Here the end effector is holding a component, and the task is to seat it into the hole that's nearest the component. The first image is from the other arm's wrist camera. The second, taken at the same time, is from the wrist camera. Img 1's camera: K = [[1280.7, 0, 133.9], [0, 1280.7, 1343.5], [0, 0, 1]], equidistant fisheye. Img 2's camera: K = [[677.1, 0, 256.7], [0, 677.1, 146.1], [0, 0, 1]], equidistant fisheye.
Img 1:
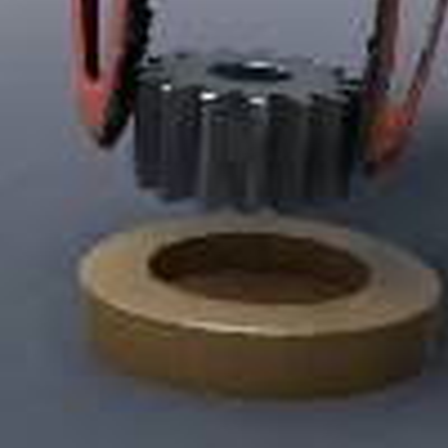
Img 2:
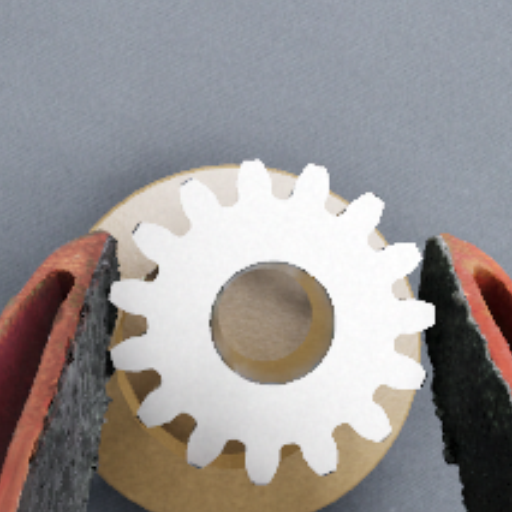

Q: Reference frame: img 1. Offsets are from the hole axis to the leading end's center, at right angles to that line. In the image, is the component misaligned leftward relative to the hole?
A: Yes
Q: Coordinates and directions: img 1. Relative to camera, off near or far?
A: Near
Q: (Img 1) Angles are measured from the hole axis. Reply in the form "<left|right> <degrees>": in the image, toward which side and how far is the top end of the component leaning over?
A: right 2.6
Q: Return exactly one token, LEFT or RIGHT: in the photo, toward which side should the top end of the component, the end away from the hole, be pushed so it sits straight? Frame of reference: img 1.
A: LEFT
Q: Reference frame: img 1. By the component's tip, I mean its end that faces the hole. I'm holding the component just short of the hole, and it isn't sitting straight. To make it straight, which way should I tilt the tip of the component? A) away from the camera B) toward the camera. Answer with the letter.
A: B
